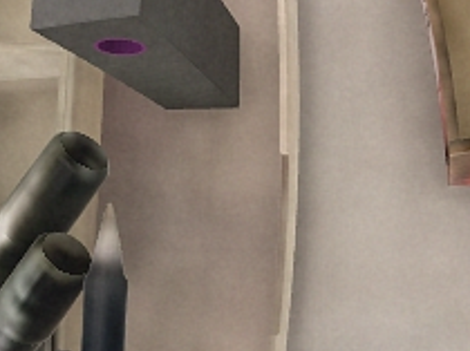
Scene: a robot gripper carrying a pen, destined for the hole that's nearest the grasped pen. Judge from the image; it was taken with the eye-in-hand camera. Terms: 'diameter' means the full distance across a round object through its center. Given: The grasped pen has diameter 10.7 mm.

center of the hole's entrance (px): x=120, y=47
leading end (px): x=110, y=202
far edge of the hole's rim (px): x=119, y=54
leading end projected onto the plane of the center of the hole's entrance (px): x=119, y=43
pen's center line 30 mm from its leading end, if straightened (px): x=102, y=326
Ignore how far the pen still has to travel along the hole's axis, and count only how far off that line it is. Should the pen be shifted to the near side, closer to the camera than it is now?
No
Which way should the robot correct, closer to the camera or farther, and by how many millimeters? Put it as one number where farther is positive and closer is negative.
+2.8 mm
